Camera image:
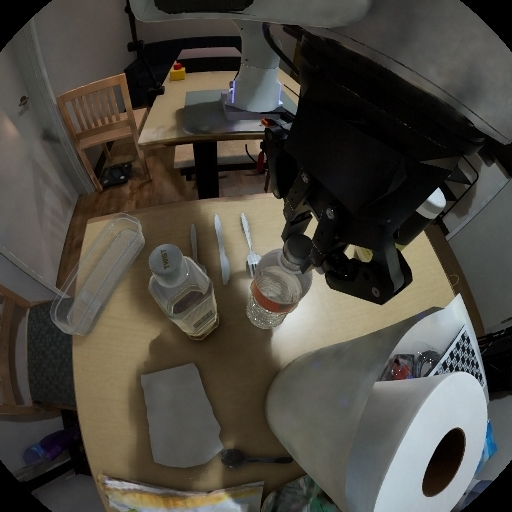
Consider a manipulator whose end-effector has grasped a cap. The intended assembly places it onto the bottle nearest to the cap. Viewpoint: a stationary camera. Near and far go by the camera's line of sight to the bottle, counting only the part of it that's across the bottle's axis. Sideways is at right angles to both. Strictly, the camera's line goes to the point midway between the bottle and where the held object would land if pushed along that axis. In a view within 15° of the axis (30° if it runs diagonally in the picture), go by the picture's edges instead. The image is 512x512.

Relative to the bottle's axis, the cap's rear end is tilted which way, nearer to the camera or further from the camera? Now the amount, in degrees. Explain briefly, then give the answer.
Leading end at (298, 251)
10 mm back along its center line: (300, 246)
If it were straight, that would be at (301, 245)
The difference has a component of 1.5 px nearer to the camera
At about 0.9 px/mm, that's 1.5 / 0.9 = 1.7 mm
Its rear end leans asin(1.7 / 10) = 10° that way, so its leading end points further from the camera
Answer: nearer, 10°
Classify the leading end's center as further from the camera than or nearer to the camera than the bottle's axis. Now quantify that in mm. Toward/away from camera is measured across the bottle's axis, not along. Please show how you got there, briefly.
Leading end at (298, 251), bottle at (295, 254)
Gap along the axis ≈ 3.0 mm
Pushed straight on, it lands at (297, 252)
Its miss has a component of 2.7 px further from the camera
Scale that way ≈ 0.88 px/mm
Offset = 2.7 / 0.88 = 3.1 mm
Answer: further, 3.1 mm
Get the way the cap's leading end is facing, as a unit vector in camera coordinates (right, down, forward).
[-0.03, 0.36, 0.93]
